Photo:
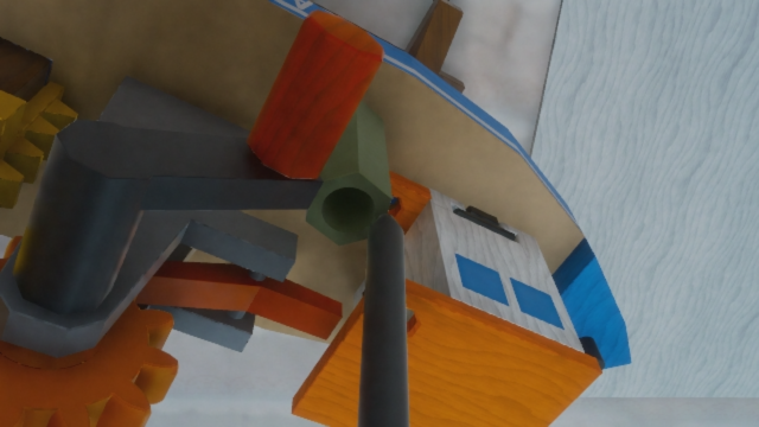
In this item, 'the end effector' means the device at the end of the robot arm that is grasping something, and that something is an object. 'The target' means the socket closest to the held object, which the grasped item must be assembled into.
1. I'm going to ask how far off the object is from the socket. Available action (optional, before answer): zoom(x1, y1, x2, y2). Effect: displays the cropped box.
zoom(290, 140, 480, 330)
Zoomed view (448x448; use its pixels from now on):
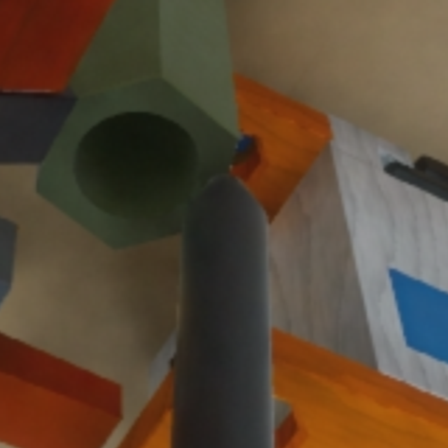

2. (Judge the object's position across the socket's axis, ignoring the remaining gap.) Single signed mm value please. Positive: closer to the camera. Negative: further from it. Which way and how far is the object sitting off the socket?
-2.4

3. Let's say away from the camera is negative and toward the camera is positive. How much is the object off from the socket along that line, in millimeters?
-2.4 mm

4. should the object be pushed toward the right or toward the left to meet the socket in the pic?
toward the left

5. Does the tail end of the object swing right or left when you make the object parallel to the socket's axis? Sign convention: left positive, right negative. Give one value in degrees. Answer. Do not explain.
-3

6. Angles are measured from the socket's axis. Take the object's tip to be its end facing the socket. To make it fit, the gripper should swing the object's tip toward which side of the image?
Left
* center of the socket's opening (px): [137, 166]
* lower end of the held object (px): [225, 188]
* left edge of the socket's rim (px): [73, 170]
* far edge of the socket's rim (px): [140, 219]
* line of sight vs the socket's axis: 32°
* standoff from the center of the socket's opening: 1.7 mm
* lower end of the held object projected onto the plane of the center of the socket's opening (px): [224, 180]
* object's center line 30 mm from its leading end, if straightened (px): [243, 365]
